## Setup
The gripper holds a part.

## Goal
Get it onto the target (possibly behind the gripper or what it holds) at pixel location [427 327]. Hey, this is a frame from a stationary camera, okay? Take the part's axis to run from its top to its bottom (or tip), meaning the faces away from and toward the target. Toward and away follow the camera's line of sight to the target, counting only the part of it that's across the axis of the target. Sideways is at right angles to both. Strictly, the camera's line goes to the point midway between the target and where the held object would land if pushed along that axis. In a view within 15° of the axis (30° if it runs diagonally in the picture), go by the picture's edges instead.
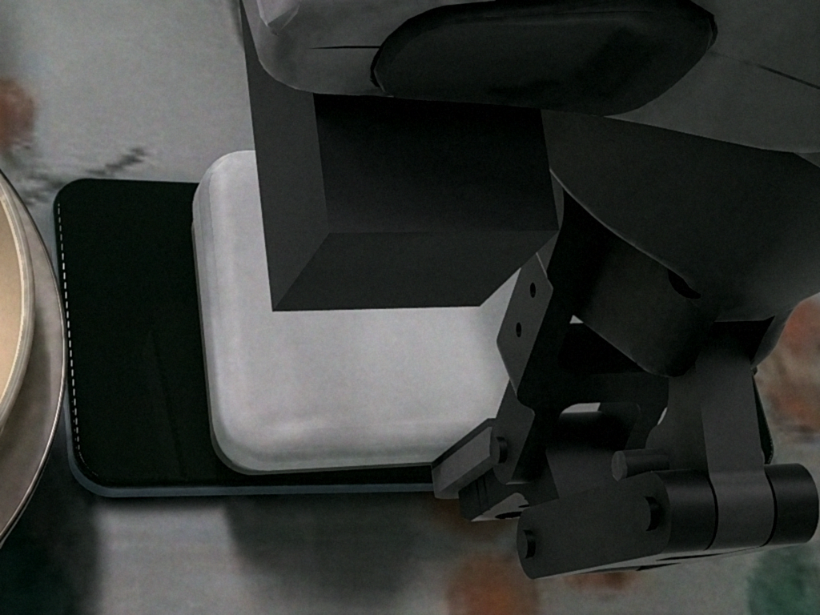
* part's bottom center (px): (445, 326)
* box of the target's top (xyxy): [49, 172, 786, 486]
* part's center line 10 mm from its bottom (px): (460, 311)
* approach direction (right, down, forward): [-0.31, 0.50, 0.80]
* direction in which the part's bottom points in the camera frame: [-0.29, 0.32, 0.90]
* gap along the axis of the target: 18.1 mm
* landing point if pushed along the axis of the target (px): (417, 367)

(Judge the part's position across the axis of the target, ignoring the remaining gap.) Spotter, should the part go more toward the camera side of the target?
No

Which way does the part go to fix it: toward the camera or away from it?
Away from the camera, 10.4 mm.

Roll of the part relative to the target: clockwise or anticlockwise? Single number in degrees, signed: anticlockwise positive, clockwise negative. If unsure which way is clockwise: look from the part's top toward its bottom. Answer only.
1

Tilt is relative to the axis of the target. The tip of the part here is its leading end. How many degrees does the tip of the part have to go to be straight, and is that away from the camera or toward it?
11°, toward the camera

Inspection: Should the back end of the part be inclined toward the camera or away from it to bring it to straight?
The back end should be inclined 11° away from the camera.
